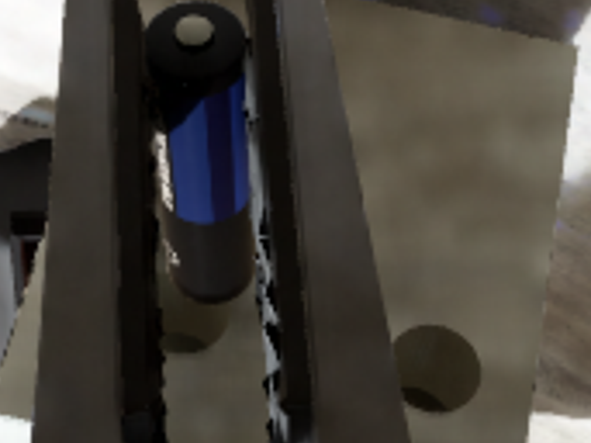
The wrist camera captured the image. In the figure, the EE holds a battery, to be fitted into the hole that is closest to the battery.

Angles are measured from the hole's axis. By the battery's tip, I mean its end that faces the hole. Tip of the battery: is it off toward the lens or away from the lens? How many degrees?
Toward the lens, 3°
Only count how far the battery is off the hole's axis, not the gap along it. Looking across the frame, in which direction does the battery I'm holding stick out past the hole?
To the right.
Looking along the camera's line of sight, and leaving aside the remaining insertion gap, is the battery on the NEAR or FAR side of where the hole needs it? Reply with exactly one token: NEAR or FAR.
FAR
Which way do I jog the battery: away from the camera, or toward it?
toward
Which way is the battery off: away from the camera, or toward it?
away
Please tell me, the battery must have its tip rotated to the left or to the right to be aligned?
To the left.
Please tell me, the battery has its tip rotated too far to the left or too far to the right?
Too far to the right.
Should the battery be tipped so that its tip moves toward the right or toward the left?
Its tip should move toward the left.
